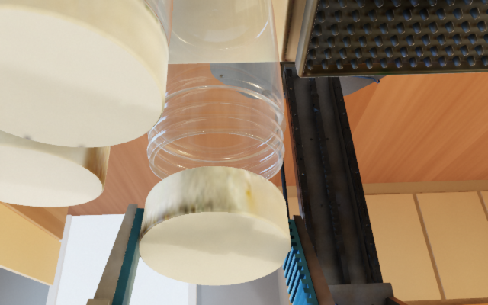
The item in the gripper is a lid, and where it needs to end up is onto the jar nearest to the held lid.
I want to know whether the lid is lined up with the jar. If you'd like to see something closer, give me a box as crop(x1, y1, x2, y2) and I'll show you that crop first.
crop(80, 25, 360, 305)
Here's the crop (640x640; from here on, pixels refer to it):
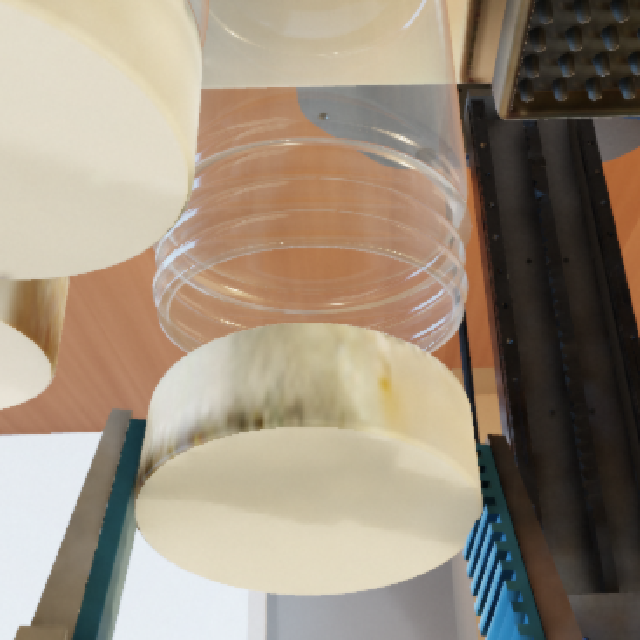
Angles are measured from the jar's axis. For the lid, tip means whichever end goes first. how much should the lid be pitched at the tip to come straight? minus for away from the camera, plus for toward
+14.4°
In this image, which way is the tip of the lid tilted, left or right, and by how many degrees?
Right, 1.5 degrees
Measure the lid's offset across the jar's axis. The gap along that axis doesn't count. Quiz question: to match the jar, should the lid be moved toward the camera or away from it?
Toward it
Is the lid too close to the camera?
No.
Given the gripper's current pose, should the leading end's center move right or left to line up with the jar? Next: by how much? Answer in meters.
right, 0.0003 m
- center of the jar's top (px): (312, 322)
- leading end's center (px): (312, 425)
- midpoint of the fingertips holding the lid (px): (310, 460)
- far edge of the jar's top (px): (313, 381)
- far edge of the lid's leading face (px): (311, 505)
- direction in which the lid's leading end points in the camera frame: [-0.03, -0.73, 0.68]
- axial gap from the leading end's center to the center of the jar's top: 0.0138 m
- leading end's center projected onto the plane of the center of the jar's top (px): (311, 360)
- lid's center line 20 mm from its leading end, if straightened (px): (312, 531)
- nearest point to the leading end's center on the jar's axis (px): (313, 392)
